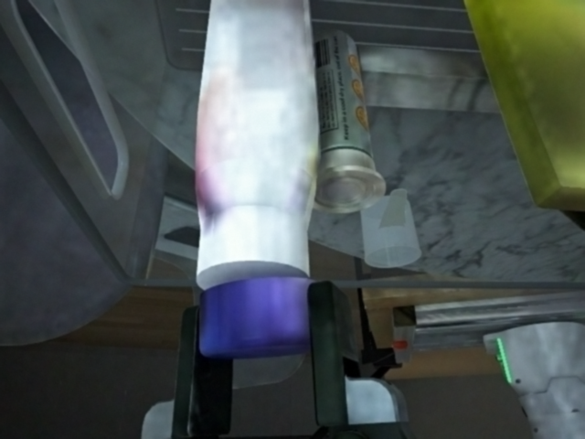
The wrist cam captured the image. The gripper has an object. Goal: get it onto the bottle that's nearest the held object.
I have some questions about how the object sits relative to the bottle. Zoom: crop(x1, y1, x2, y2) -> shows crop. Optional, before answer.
crop(90, 179, 350, 439)
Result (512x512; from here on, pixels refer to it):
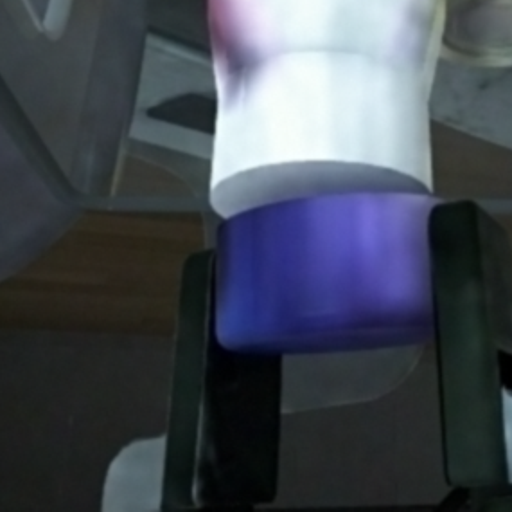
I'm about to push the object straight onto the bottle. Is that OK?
Not yet. Swing the object's rear end 3° left and 5° towards the camera, pivoting on its leading end. Move the object 3.1 mm left. Then guide it straight on.
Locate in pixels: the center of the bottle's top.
[322, 203]
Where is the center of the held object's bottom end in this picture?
[341, 223]
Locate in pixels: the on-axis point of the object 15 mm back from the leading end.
[346, 319]
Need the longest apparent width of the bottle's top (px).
223 px
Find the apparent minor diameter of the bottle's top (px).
77 px
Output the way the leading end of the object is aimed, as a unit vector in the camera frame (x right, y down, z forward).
[-0.08, -0.92, 0.39]
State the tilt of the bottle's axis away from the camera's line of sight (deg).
70°
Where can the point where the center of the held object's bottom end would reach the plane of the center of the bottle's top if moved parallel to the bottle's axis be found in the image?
[341, 204]
